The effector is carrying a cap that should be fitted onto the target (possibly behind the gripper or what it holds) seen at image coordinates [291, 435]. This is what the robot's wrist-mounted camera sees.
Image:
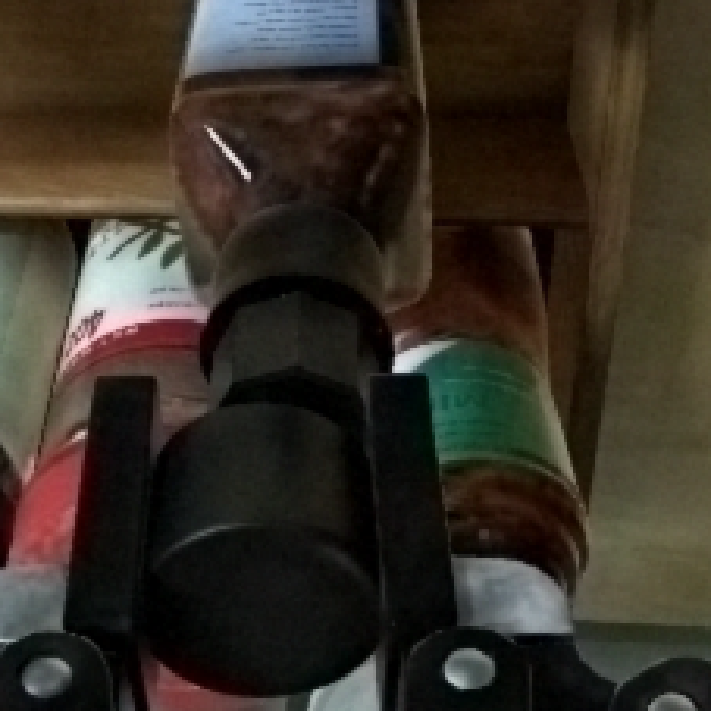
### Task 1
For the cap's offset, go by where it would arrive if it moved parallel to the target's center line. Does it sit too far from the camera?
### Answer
No.
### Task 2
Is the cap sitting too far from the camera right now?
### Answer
No
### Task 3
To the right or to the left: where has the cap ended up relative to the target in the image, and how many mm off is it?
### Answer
To the left, 3.1 mm
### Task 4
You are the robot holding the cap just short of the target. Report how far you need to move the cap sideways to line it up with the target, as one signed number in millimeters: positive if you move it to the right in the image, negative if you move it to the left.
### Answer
+3.1 mm
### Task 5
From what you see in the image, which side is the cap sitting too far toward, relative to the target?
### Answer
The left
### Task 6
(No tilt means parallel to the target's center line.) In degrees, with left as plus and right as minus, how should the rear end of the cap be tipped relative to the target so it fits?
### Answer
+2°
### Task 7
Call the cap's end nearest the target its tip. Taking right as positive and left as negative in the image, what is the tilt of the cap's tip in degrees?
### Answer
-2°
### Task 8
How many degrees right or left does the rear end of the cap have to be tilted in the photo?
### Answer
2° left.
